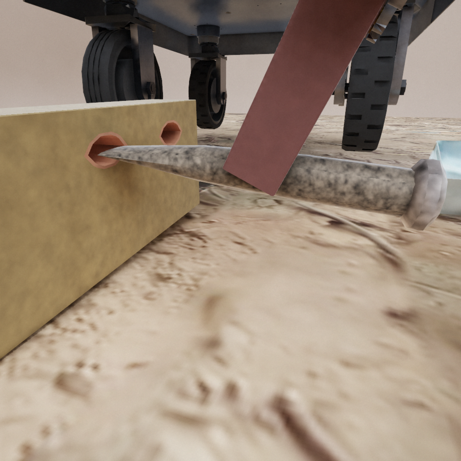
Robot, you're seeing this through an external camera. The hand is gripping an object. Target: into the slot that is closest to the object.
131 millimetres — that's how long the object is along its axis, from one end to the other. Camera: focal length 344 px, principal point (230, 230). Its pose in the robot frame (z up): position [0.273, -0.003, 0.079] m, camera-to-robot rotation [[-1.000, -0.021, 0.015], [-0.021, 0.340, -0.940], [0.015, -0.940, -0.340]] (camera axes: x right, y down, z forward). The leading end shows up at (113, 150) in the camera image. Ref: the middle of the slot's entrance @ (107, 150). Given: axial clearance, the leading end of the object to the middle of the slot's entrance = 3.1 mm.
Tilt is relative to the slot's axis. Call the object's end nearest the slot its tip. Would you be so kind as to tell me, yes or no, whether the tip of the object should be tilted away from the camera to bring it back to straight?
Yes
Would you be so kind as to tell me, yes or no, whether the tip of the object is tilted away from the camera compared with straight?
No
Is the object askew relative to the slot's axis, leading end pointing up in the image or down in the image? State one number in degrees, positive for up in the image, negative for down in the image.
4
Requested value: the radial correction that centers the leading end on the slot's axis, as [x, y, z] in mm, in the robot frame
[-0.1, -0.2, -0.1]
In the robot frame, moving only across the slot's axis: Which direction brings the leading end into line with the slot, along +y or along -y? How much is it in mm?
0.2 mm -y
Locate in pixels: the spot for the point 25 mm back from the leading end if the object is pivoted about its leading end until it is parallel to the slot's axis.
(164, 153)
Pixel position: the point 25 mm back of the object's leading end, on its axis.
(166, 158)
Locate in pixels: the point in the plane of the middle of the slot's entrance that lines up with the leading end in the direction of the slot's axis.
(107, 150)
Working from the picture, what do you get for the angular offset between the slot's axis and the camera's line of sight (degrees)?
54
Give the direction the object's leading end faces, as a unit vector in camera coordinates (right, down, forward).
[-0.96, -0.18, 0.20]
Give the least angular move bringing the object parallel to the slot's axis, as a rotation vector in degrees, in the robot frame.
[1, 5, -3]
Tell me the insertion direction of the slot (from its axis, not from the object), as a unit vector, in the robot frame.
[0.96, -0.28, 0.00]
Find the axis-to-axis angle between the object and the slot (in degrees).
6
